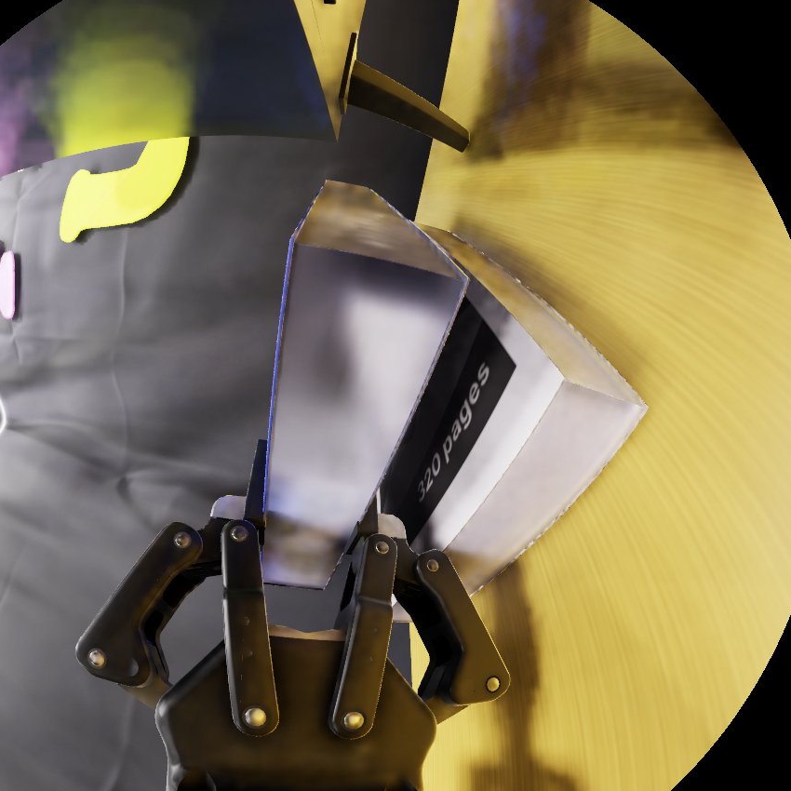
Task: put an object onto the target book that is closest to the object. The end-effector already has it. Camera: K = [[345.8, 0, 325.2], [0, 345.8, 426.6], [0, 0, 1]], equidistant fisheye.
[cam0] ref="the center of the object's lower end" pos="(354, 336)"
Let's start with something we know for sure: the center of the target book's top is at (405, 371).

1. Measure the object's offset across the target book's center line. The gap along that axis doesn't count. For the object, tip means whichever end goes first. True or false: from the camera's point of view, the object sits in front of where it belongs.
True
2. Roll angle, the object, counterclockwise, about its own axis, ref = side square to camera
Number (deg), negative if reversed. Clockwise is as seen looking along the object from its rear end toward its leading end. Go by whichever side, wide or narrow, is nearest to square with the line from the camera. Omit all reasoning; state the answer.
-28
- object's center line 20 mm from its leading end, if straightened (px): (321, 331)
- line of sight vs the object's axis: 82 degrees
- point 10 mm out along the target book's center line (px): (390, 368)
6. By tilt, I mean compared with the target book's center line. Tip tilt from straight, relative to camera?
3° away from the camera.
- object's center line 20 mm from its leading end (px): (321, 331)
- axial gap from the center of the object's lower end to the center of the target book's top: 37 mm
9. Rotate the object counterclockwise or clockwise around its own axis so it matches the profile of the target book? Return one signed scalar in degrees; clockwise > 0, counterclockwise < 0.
-2
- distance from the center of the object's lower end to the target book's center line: 19 mm
